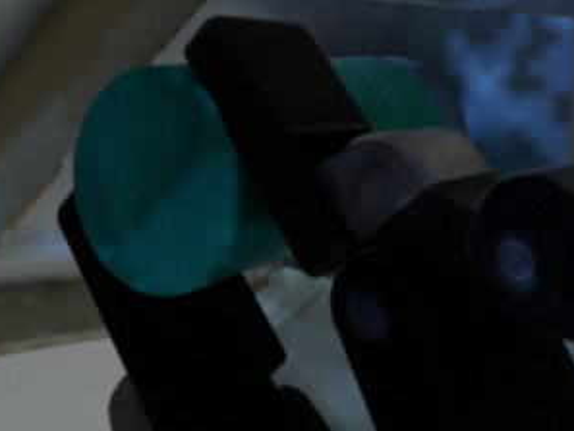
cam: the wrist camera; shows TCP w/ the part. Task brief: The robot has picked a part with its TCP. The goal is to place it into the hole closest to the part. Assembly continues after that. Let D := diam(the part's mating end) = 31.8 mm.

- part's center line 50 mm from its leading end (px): x=199, y=172
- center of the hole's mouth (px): x=394, y=134
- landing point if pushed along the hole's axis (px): x=392, y=131
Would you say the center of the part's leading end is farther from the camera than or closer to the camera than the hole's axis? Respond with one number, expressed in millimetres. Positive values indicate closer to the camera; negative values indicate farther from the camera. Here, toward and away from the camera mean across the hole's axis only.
-0.4
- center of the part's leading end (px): x=374, y=134
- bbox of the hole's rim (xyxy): [327, 56, 467, 212]
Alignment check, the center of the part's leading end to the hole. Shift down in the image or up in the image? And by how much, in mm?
down, 0.7 mm
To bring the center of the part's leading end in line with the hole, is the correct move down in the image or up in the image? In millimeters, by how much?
down, 0.7 mm
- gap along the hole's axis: 8.1 mm
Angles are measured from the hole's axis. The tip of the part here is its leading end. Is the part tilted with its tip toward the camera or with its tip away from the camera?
It's tilted 3° with its tip toward the camera.
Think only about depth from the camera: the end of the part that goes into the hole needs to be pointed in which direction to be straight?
Away from the camera
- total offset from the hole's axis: 0.8 mm
